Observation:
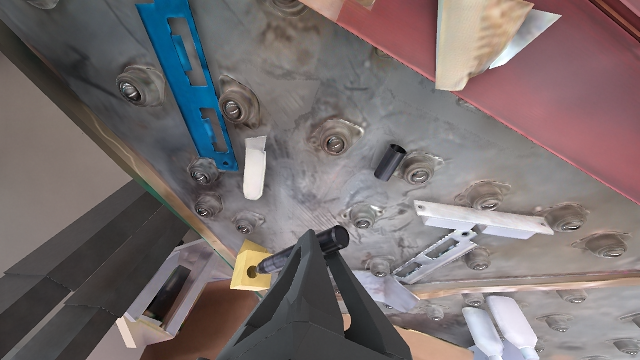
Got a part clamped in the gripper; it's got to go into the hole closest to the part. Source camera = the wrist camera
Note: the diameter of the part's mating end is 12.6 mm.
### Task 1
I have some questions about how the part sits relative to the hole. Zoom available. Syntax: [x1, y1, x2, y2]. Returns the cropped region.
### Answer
[210, 210, 310, 310]
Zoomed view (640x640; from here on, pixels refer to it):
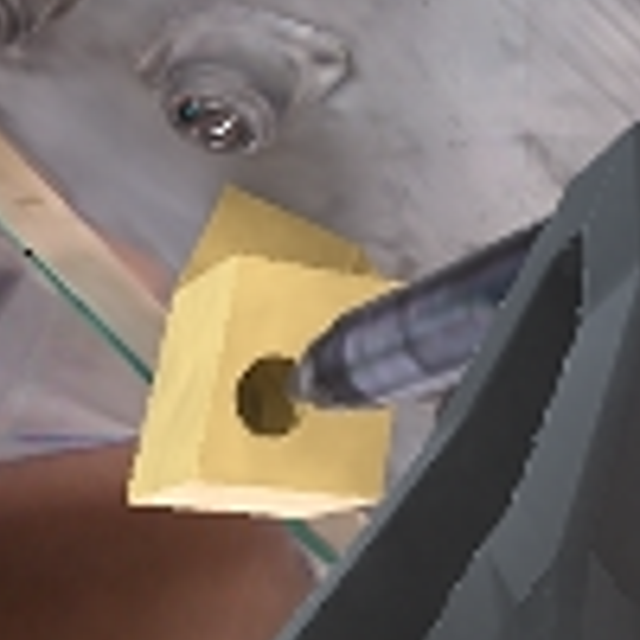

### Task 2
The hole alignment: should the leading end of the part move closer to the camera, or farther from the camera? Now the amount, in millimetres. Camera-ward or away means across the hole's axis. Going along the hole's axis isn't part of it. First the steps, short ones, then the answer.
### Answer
Leading end at (292, 388), hole at (274, 395)
Gap along the axis ≈ 16.4 mm
Pushed straight in, it lands at (256, 401)
Its miss has a component of 18.6 px closer to the camera
Scale that way ≈ 5.82 px/mm
Offset = 18.6 / 5.82 = 3.2 mm
So: 3.2 mm farther

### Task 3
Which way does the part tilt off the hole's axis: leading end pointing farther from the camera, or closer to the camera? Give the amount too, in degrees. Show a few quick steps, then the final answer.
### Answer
If it were straight, the part would be seen about 22° from end-on
It's seen about 22° from end-on
Its back end leans 22 - 22 = 0°
So: 0 degrees
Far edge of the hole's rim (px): (310, 381)
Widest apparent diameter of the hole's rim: 85 px
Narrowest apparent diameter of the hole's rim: 74 px
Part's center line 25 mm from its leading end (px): (352, 363)
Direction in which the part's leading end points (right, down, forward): [-0.58, 0.45, 0.68]
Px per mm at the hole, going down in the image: 5.9
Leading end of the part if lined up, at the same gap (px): (310, 381)
